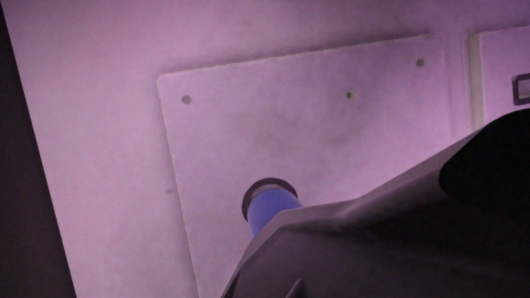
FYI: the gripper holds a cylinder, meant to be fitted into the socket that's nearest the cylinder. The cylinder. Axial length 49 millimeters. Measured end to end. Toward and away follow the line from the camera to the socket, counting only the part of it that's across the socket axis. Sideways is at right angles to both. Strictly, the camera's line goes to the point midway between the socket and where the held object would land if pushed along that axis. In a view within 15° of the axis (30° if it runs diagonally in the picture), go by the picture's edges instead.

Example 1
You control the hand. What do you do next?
Move the cylinder 0.0083 m away from the viewer. Then push it straight in.
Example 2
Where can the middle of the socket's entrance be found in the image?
[270, 205]
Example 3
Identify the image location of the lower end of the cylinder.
[274, 214]
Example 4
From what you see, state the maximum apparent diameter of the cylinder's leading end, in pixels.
55 px
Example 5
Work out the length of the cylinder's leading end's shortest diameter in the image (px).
52 px
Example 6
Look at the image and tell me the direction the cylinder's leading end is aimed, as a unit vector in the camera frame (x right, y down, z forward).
[-0.12, -0.12, 0.99]
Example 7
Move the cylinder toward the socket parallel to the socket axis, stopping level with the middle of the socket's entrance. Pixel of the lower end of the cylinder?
[260, 187]
